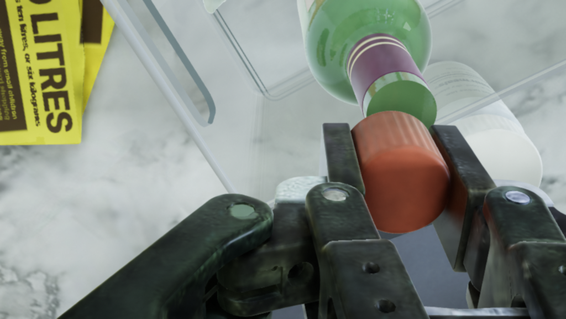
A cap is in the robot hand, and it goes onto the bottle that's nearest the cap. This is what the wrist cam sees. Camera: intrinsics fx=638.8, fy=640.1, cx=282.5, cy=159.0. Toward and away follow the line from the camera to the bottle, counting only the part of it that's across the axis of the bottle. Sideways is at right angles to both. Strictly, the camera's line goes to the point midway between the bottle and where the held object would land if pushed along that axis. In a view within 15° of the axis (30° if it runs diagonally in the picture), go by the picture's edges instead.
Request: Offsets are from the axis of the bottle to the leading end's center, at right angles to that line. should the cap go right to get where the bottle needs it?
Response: yes
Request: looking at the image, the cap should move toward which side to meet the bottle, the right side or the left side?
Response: the right side
